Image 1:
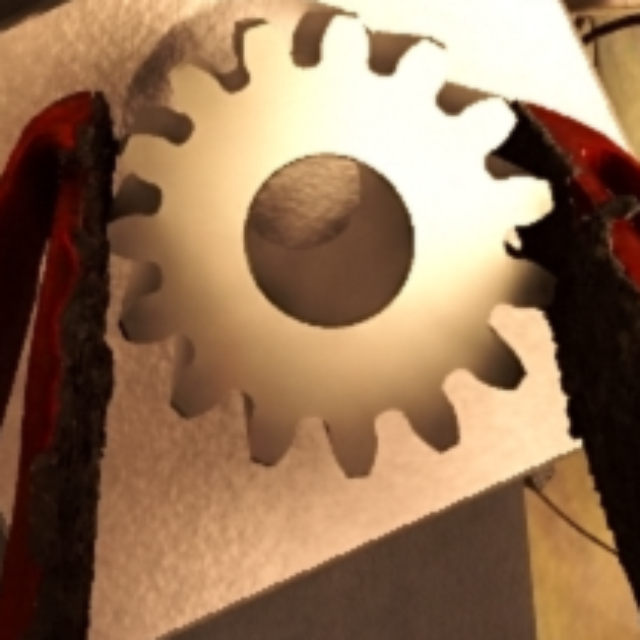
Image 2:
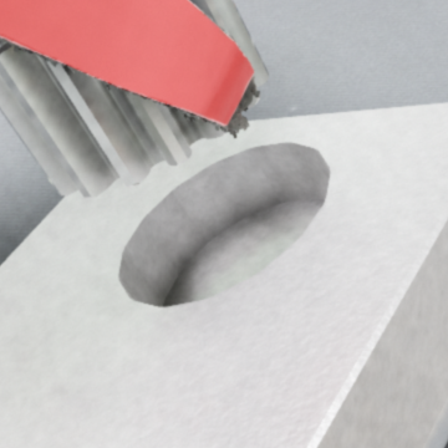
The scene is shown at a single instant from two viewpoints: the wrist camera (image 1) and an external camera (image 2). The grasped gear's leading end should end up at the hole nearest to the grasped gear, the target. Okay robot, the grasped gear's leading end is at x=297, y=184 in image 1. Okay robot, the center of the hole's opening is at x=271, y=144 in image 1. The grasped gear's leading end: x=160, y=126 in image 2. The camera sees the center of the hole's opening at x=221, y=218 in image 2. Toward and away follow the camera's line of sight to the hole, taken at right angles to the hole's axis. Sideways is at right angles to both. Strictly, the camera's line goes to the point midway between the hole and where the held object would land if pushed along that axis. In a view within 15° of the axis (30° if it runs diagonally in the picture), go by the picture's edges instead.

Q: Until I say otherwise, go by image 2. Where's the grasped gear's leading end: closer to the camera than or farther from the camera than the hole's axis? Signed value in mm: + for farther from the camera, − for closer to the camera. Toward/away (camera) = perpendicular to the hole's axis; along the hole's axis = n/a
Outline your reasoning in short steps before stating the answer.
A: Image 2: leading end at x=160, y=126, hole at x=221, y=218
Image 1: leading end at x=297, y=184, hole at x=271, y=144
Let g be the gap along the axis, d the offset away from image 2's camera, and s the offset to the right in image 2
s ≈ 0.0 mm
In image 2 it looks 19.1 mm out along the axis: 0.88 g + 0.48 d = 19.1
In image 1 it looks 5.6 mm out along the axis: 0.25 g - 0.65 d - 0.72 s = 5.6
Solving: g = 21.8 mm, d = -0.2 mm
So: -0.2
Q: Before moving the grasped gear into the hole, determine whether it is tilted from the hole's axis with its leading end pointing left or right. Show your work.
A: Leading end at x=160, y=126
10 mm back along its center line: x=130, y=75
If it were straight, that would be at x=128, y=78
The difference has a component of 3.3 px right
At about 5.99 px/mm, that's 3.3 / 5.99 = 0.6 mm
Its tail end leans asin(0.6 / 10) = 3° that way, so its leading end points left
So: Left
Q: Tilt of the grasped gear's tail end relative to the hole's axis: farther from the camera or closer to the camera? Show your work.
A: If it were straight, the grasped gear would be seen about 69° from end-on
It's seen about 72° from end-on
Its tail end leans 72 - 69 = 3° farther from the camera, so its leading end points closer to the camera
So: Farther
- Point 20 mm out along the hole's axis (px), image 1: x=292, y=180
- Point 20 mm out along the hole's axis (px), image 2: x=165, y=134
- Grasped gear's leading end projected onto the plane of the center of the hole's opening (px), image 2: x=222, y=219
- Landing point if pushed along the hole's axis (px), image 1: x=272, y=145
